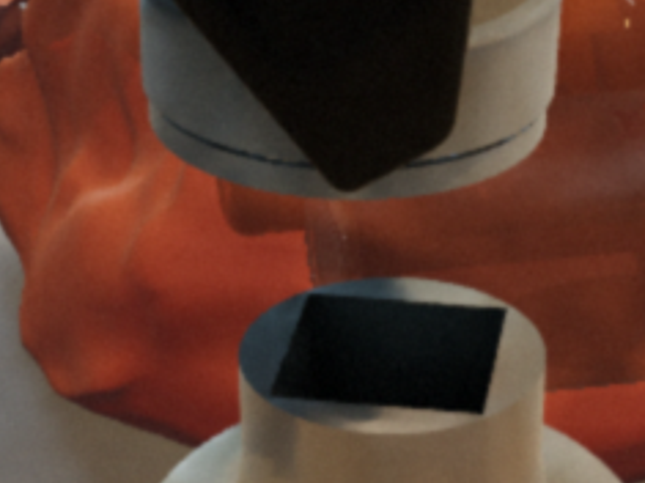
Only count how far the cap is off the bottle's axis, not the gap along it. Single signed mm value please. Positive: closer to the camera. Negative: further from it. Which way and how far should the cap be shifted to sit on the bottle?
4.5
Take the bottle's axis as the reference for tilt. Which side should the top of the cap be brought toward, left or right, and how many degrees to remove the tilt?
Left, 2°
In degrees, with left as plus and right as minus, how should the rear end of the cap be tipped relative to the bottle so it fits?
+2°
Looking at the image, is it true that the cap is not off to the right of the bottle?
Yes
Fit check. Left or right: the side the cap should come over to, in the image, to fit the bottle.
Right
